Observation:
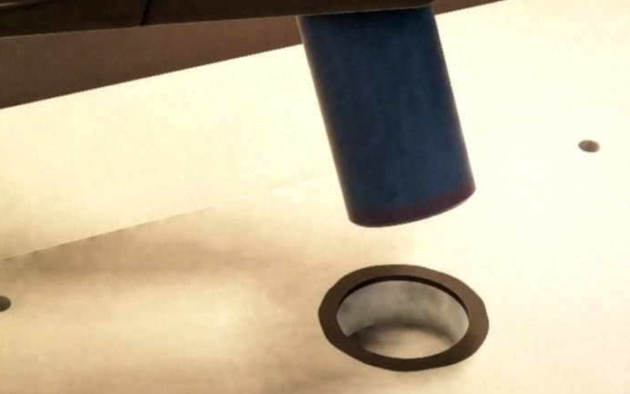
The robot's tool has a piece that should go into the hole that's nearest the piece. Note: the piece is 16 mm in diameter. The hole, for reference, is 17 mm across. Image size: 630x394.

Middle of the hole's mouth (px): [403, 315]
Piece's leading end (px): [413, 206]
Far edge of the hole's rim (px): [406, 275]
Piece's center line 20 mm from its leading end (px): [373, 48]
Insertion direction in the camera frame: [-0.08, 0.82, 0.57]
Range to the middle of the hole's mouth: 23.2 cm
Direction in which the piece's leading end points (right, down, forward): [0.23, 0.94, 0.25]
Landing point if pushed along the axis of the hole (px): [404, 323]
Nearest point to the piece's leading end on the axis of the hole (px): [411, 198]

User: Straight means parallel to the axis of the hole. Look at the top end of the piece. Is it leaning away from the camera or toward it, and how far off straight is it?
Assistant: Away from the camera, 20 degrees

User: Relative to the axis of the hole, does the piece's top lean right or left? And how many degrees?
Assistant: Left, 18°

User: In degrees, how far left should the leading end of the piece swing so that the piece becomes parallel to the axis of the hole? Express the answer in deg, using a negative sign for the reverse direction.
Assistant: +18

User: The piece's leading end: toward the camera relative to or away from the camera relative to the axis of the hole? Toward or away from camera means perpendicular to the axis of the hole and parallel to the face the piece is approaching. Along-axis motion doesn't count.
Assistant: Toward

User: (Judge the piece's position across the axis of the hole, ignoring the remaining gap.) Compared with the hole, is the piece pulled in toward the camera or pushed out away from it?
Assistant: Pulled in
